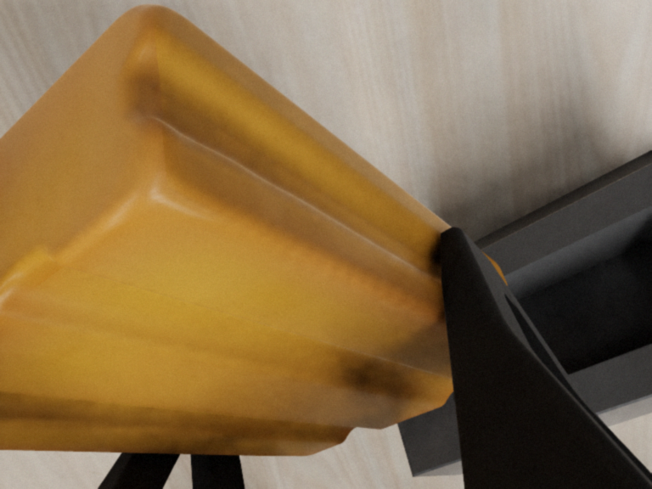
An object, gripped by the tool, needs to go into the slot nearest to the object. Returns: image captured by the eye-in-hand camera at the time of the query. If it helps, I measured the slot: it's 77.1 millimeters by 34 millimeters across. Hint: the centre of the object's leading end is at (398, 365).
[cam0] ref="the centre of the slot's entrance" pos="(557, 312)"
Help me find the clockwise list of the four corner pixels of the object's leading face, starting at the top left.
(290, 362), (499, 263), (544, 369), (308, 457)
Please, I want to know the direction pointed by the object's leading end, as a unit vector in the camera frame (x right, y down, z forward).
[0.59, 0.31, 0.75]
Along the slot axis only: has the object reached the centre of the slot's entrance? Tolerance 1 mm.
no
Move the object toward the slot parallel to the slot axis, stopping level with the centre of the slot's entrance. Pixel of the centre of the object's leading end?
(451, 380)
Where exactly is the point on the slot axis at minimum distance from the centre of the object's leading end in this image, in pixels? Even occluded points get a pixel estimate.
(519, 283)
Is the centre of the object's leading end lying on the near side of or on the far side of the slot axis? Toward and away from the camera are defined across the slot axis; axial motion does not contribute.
far side
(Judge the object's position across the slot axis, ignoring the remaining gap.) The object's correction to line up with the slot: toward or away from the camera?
Toward
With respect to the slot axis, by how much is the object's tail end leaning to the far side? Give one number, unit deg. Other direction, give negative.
0
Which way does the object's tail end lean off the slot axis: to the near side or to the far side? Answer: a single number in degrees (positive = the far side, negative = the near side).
0
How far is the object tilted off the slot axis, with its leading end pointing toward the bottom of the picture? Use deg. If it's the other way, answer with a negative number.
0
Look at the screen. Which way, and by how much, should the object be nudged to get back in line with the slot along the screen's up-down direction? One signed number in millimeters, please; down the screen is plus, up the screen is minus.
-32 mm
